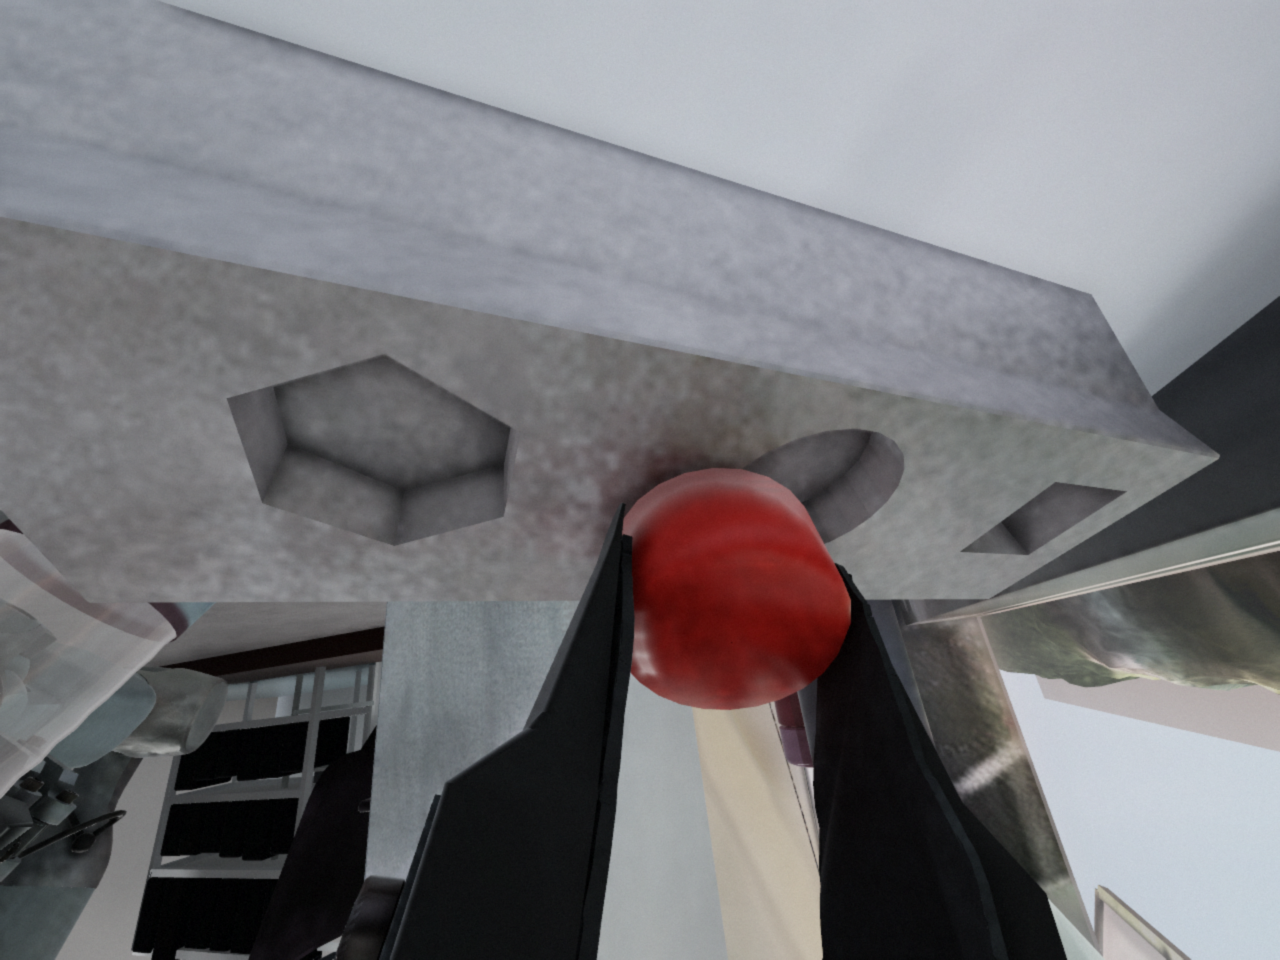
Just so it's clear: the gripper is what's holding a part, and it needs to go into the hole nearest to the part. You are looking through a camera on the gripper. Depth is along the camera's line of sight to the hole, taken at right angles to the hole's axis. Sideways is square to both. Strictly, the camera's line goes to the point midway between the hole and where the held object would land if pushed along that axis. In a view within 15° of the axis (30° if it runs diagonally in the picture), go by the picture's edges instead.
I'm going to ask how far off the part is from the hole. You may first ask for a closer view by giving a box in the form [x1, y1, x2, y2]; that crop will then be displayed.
[310, 200, 1030, 920]
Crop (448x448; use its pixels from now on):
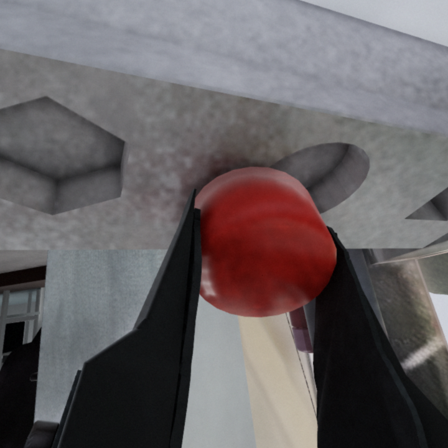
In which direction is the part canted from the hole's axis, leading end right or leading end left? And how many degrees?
Right, 2°
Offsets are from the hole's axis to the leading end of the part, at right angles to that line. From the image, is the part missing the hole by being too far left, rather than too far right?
Yes
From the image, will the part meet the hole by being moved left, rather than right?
No
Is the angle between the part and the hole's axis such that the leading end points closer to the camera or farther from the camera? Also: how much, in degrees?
Farther, 21°
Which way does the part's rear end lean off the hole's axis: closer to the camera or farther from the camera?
Closer
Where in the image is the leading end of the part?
(251, 220)
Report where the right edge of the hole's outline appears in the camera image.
(370, 164)
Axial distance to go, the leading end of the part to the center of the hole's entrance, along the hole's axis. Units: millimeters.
5.8 mm
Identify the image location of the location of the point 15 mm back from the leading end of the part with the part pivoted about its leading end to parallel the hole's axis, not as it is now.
(269, 277)
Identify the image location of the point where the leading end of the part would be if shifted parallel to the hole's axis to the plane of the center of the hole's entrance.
(245, 201)
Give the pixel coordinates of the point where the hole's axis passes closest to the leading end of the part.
(316, 206)
